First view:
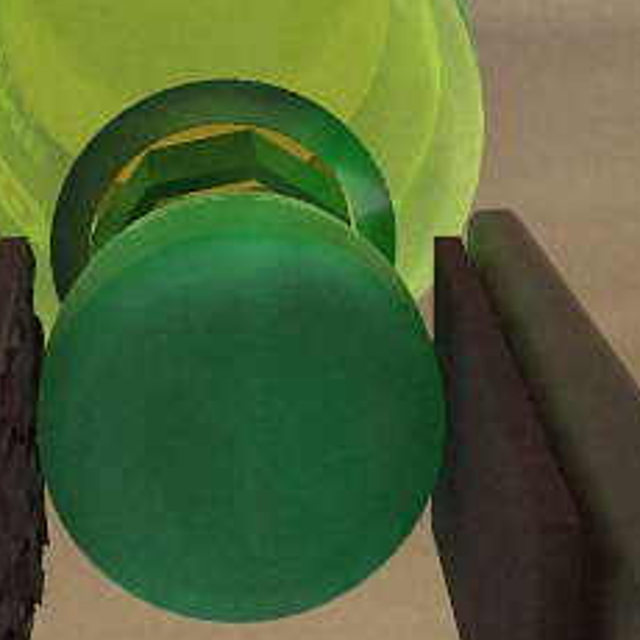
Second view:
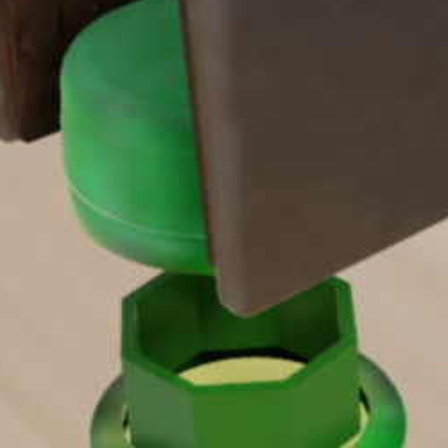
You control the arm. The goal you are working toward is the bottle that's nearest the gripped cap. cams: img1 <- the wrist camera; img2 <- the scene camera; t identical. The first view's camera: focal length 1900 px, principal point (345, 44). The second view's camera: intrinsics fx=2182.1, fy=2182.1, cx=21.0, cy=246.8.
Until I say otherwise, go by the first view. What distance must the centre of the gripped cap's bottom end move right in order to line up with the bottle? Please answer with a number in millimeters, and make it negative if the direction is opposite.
+0.1
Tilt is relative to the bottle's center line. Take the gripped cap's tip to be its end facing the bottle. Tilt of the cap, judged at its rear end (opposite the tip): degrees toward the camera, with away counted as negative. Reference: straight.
4°
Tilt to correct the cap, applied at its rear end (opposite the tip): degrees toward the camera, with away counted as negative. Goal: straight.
-4°
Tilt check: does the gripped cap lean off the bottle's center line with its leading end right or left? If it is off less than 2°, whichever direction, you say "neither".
neither
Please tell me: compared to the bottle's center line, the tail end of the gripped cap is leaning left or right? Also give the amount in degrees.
0°
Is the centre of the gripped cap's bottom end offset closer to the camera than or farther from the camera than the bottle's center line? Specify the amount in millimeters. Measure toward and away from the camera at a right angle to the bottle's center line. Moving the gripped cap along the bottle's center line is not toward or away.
0.4 mm farther
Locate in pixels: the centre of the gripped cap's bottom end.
(237, 370)
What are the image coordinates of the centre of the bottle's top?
(230, 299)
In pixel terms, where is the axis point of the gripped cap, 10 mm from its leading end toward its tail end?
(241, 413)
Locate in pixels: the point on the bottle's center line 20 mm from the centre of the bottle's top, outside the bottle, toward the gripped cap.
(241, 390)
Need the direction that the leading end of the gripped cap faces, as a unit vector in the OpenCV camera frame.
[-0.09, -0.15, 0.99]
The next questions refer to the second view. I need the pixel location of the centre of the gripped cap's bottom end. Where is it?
(222, 193)
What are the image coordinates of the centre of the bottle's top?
(236, 318)
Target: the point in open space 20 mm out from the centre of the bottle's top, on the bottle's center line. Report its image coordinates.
(222, 148)
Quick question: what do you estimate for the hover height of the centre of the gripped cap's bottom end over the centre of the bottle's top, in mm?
15.1
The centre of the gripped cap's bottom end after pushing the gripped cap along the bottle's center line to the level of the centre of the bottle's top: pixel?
(232, 319)
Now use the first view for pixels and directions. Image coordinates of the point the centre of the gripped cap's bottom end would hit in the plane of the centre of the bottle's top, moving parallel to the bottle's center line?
(229, 303)
